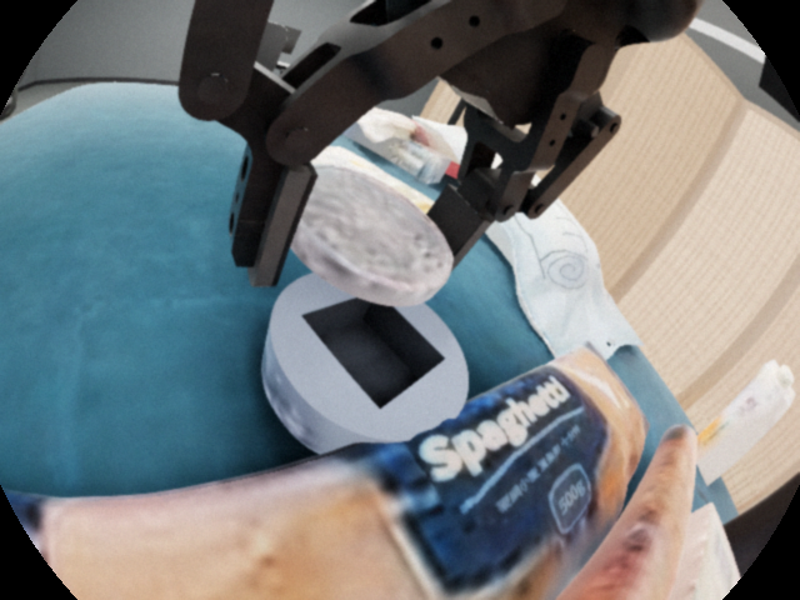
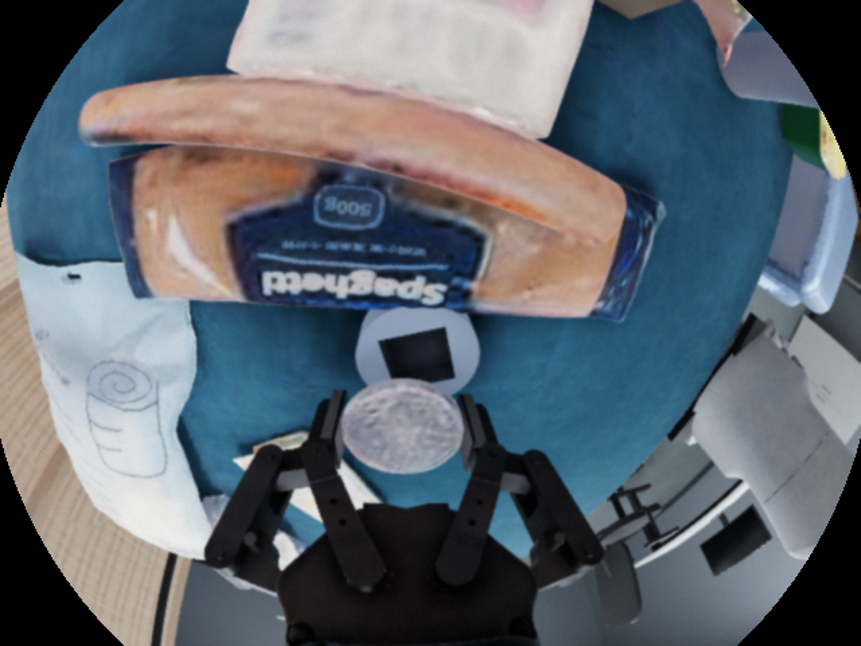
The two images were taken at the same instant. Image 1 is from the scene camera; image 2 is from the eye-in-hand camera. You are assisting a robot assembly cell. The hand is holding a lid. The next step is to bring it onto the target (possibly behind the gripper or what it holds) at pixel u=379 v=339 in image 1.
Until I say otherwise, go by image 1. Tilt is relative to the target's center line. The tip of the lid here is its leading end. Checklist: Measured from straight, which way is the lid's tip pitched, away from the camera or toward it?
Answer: The tip is pitched 5° away from the camera.
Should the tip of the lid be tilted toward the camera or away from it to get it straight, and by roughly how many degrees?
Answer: Toward the camera, 5°
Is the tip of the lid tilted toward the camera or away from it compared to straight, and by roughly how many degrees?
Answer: Away from the camera, 5°
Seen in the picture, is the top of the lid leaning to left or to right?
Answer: right
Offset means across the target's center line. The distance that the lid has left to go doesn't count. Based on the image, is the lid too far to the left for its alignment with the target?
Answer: Yes
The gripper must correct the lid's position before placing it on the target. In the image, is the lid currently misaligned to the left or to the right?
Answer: To the left
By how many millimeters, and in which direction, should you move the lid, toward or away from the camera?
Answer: 28.8 mm toward the camera
